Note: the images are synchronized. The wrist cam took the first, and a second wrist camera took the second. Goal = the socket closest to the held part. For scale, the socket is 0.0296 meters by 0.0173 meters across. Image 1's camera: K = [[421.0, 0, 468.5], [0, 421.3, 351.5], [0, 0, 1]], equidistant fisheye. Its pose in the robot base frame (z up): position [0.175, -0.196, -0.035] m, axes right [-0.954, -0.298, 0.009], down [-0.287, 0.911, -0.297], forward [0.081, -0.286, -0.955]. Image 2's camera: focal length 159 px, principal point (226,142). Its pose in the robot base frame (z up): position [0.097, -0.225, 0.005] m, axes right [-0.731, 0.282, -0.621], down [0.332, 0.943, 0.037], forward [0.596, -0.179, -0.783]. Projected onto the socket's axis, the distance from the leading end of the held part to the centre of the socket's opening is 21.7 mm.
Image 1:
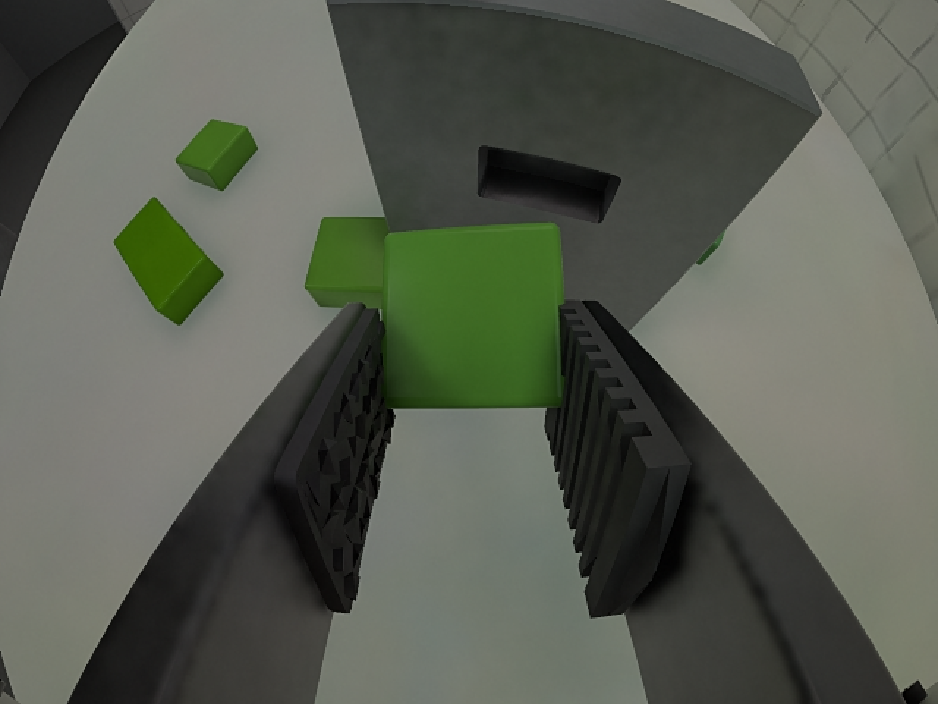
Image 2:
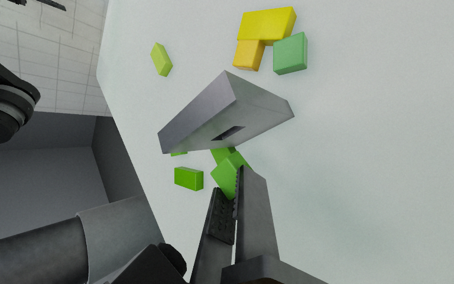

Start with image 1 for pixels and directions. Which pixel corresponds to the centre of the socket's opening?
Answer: (545,186)
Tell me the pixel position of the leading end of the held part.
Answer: (475,242)
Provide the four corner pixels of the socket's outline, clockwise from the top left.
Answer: (478,144), (623,177), (601,225), (477,196)
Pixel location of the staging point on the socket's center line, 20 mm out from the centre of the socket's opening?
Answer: (529,263)
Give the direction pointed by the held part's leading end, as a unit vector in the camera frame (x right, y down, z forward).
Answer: [-0.01, -0.99, 0.11]
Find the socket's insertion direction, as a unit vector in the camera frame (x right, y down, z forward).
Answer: [0.24, -0.93, 0.29]
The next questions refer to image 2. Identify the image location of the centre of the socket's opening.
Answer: (227,133)
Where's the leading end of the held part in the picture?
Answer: (223,161)
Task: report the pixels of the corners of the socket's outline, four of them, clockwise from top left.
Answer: (209,140), (234,125), (246,126), (222,140)
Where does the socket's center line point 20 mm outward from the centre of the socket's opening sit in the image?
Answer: (235,155)
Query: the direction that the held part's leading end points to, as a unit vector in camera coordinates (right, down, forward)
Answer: [-0.60, -0.77, 0.20]
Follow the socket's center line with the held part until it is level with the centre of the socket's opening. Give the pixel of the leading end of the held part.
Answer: (215,138)
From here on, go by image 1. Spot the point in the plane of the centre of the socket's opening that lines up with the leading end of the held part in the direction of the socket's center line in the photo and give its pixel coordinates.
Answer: (499,157)
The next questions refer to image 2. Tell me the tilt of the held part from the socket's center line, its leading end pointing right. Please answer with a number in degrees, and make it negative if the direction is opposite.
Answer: -18.0
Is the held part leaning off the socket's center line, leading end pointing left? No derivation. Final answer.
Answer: Yes
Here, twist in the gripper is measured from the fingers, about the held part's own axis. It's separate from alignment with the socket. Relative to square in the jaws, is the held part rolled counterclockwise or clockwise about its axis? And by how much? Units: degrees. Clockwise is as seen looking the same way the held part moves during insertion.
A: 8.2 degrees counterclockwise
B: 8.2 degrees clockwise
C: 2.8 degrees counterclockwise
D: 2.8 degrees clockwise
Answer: A
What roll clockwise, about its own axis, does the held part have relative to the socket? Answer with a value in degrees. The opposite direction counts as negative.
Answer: -6.9
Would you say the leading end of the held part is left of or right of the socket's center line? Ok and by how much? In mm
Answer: 11.8 mm left
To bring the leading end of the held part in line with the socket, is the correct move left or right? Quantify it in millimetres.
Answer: 11.8 mm right
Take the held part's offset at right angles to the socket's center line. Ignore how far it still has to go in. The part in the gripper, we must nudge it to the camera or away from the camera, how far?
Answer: To the camera, 1.7 mm.
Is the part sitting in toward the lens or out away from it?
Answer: out
